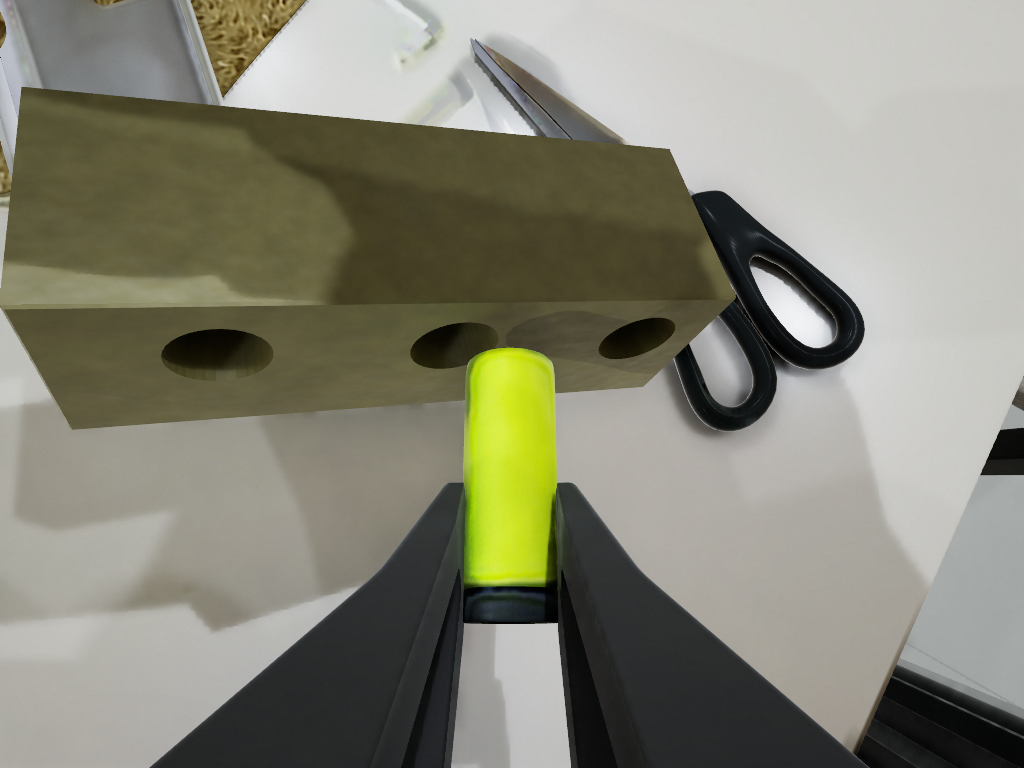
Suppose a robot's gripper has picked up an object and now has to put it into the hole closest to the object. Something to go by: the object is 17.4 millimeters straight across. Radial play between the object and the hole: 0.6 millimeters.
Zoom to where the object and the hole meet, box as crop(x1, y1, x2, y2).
crop(260, 230, 780, 750)
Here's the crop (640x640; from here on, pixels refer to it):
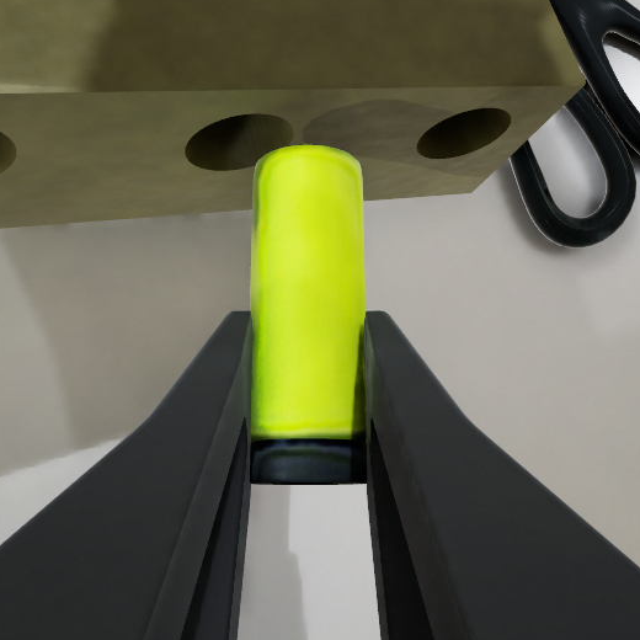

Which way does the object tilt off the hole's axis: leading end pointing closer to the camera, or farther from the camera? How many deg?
3° closer

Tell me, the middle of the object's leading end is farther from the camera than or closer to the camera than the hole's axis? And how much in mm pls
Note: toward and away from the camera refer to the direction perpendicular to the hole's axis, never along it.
4.0 mm closer

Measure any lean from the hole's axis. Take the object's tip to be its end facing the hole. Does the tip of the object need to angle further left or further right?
Further left

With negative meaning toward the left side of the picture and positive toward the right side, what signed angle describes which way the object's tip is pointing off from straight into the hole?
+14°

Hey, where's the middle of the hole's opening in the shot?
(239, 143)

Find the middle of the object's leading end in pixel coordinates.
(308, 163)

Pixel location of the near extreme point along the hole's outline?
(231, 116)

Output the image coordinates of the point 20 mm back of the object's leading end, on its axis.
(307, 285)

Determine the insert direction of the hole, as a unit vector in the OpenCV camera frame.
[-0.23, -0.88, 0.41]

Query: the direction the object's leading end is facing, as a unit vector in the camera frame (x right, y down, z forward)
[0.00, -0.93, 0.36]

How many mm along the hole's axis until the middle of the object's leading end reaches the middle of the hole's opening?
8.6 mm

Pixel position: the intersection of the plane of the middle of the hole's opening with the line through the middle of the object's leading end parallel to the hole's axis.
(295, 118)
